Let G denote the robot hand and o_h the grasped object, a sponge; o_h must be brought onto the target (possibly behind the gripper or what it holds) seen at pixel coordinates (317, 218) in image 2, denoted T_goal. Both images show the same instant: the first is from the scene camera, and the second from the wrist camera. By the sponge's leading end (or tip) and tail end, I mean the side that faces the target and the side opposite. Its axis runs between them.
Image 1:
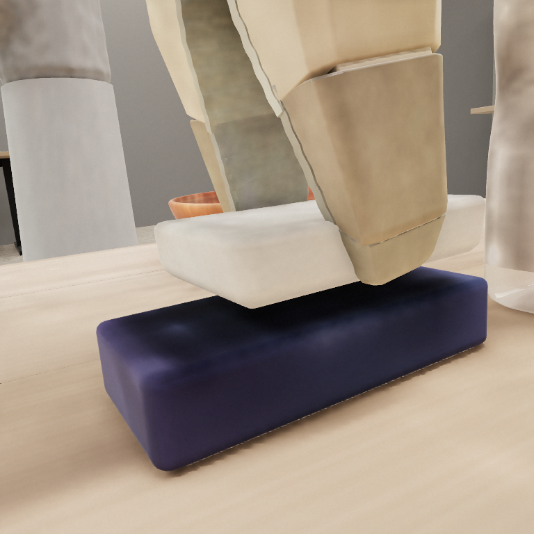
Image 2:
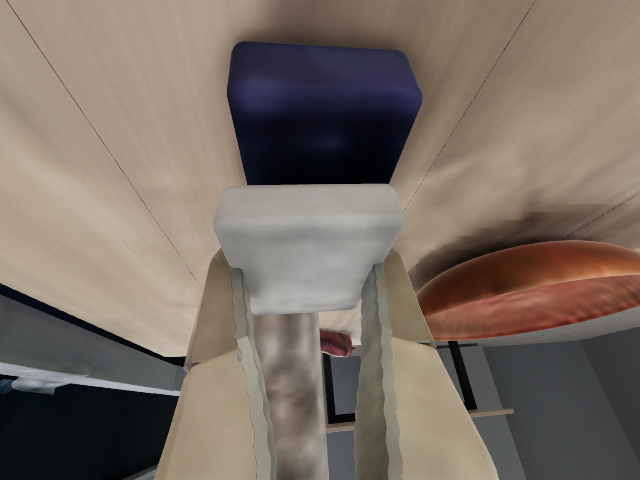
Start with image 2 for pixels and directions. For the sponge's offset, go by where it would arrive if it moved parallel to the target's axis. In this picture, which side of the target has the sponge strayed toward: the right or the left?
It has strayed toward the left.

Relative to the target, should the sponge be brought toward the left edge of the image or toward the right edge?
It should be brought toward the right edge.

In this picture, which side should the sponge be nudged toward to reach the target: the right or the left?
It should be nudged toward the right.

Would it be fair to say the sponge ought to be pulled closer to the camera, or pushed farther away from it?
pulled
